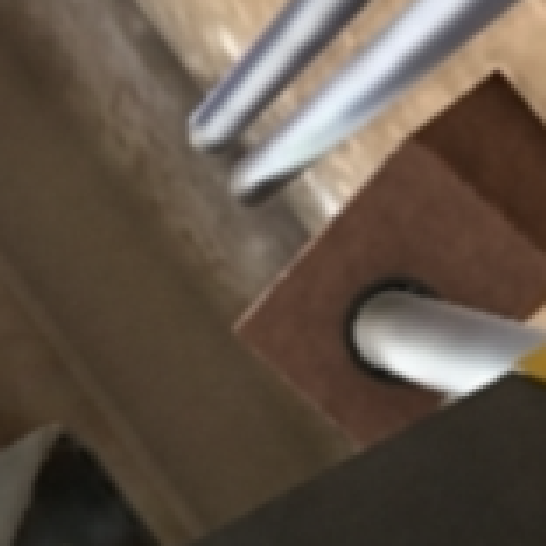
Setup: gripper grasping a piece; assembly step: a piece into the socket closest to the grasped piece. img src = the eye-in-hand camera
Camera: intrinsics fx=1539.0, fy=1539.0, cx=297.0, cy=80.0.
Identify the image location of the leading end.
[391, 329]
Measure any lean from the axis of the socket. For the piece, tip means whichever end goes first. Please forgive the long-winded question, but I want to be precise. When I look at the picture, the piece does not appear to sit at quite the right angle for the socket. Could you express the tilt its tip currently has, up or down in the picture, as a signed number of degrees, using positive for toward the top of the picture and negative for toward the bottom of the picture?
+6°
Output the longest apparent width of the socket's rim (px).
93 px
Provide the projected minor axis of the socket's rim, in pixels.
89 px
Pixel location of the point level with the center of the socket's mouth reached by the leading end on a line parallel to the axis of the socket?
[384, 327]
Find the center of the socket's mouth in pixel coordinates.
[398, 330]
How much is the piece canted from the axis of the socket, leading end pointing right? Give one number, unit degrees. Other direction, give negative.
-19
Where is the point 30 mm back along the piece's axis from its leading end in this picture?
[492, 362]
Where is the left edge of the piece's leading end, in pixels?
[354, 331]
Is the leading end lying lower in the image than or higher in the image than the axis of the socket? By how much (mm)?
Higher, 0.4 mm
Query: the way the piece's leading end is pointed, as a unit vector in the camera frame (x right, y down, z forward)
[-0.36, 0.01, 0.93]
